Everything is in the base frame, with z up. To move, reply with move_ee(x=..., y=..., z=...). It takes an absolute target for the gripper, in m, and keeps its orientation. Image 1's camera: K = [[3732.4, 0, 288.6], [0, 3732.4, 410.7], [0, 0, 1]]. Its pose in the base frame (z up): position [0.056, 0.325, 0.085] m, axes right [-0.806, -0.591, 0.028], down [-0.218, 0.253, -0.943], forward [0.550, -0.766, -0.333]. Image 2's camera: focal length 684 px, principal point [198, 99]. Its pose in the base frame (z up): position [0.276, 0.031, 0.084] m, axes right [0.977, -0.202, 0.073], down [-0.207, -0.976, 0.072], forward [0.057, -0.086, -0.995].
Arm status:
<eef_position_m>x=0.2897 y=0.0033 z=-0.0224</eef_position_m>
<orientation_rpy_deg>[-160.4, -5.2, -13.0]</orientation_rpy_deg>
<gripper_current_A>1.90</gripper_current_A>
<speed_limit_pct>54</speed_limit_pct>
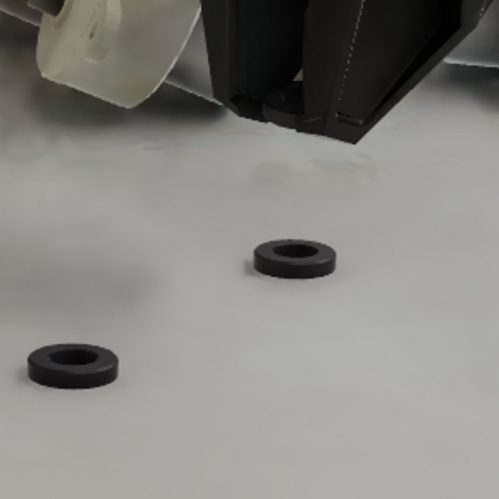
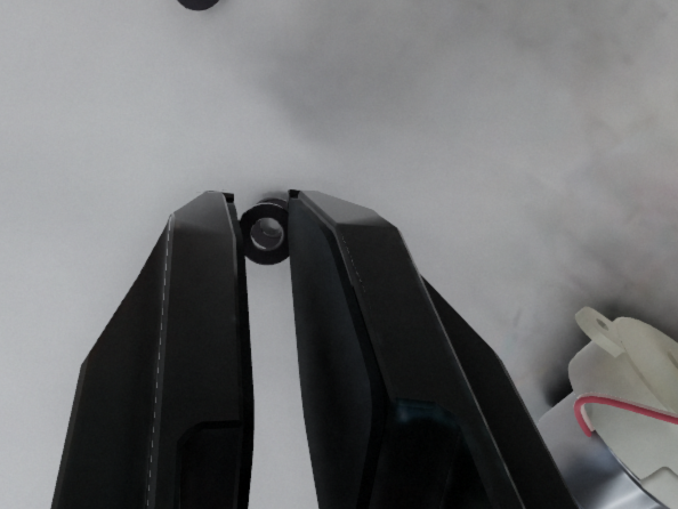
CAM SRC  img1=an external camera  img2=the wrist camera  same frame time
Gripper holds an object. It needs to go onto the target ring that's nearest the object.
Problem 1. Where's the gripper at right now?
x=0.2897 y=0.0033 z=-0.0224
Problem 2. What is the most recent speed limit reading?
54%
